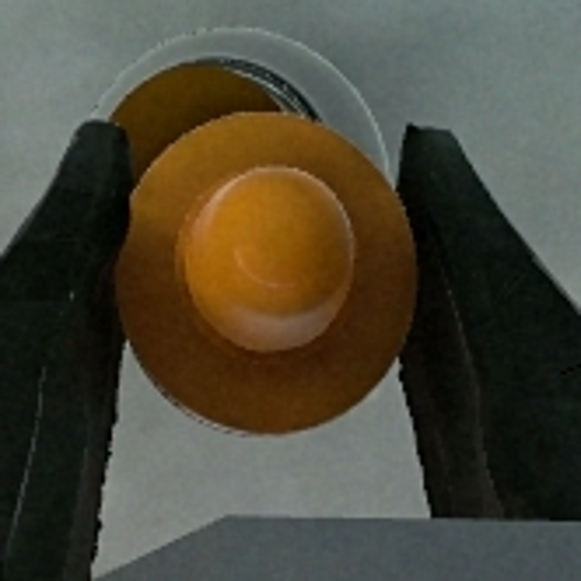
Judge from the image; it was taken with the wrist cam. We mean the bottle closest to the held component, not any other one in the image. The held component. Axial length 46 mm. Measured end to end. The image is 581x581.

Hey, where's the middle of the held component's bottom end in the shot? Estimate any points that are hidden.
(258, 278)

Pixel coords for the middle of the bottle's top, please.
(196, 170)

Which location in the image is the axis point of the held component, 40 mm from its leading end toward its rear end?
(281, 247)

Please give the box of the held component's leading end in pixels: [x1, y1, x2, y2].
[117, 133, 399, 437]

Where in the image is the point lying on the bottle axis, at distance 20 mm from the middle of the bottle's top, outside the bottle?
(180, 162)

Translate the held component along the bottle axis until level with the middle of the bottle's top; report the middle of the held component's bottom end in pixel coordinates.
(261, 275)

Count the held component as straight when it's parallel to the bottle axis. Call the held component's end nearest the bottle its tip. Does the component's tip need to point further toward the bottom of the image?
No

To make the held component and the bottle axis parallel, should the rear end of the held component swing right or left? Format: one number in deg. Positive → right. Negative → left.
-5

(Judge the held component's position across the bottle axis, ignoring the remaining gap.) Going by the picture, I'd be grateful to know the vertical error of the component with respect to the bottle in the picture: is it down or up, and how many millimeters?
Down, 11.9 mm

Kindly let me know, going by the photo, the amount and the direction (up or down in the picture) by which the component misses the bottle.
Down, 11.9 mm
